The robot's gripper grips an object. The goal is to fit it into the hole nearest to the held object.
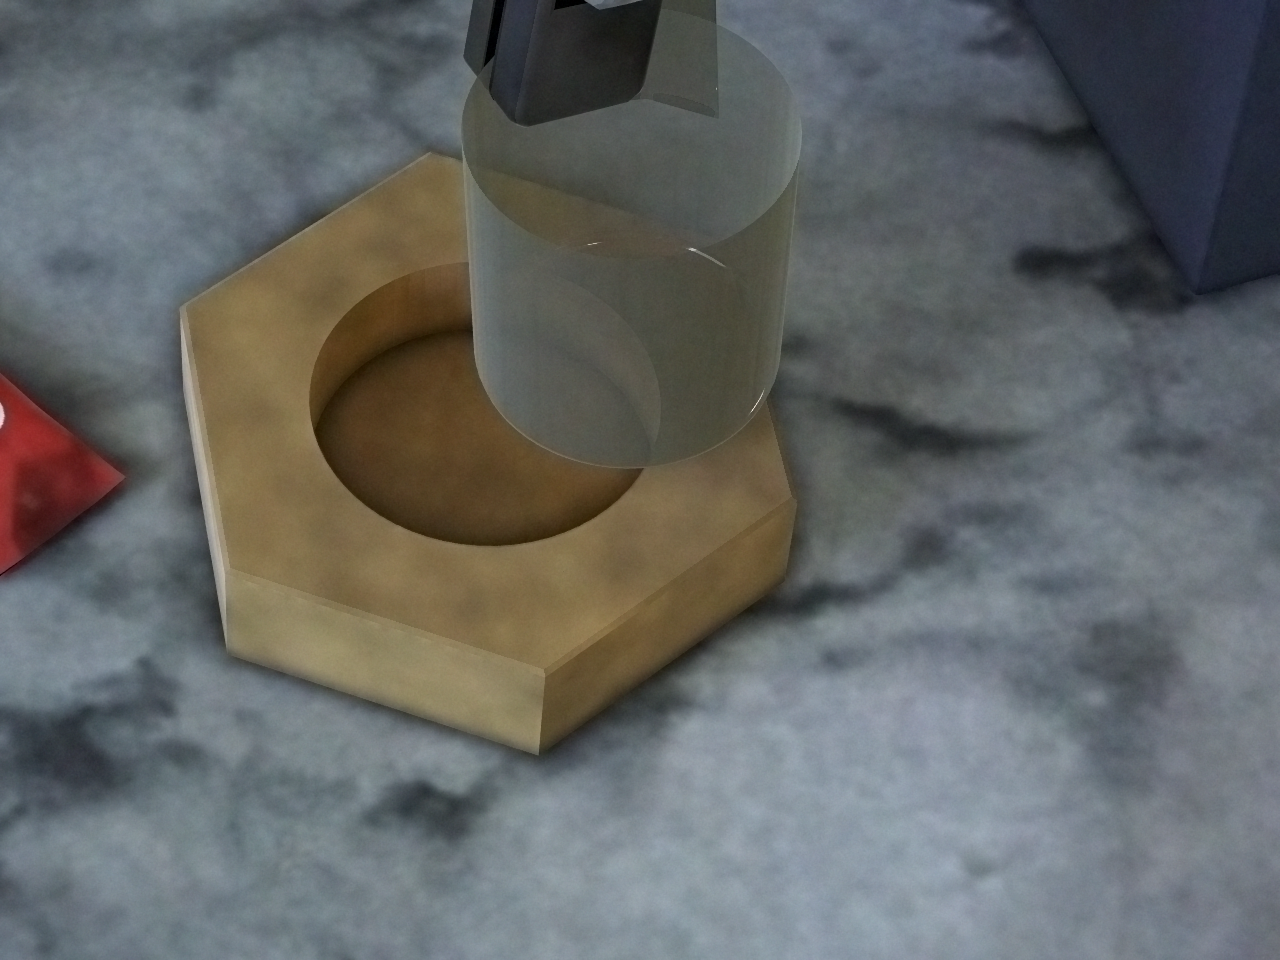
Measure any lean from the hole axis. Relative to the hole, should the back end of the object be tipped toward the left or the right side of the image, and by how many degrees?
Toward the right side, 3 degrees
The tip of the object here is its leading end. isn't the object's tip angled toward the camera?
yes
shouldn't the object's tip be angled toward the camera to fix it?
no
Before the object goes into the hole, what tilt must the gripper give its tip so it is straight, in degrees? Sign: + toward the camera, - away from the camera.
-2°
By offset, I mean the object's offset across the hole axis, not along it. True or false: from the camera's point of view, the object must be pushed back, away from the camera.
False
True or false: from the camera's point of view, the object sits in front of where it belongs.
False
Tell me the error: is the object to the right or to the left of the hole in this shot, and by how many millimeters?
To the right, 19.6 millimeters
